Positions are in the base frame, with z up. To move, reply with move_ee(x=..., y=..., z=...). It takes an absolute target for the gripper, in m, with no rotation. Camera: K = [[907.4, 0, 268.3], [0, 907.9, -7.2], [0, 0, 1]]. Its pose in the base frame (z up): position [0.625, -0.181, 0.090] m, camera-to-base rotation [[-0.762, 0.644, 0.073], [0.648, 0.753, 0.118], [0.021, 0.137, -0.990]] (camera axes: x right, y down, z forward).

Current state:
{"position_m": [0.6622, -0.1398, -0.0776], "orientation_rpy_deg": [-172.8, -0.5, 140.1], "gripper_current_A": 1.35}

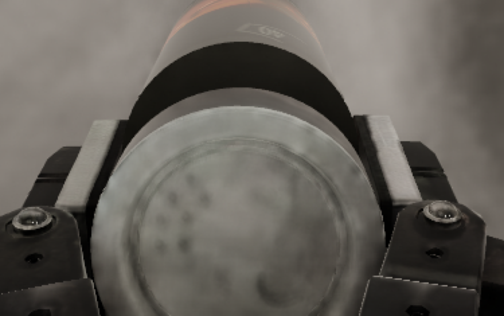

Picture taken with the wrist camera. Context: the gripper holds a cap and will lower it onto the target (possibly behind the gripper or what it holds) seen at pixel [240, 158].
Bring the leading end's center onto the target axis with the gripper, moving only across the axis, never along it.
move_ee(x=0.6600, y=-0.1424, z=-0.0776)
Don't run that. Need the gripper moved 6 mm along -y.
move_ee(x=0.6622, y=-0.1458, z=-0.0776)
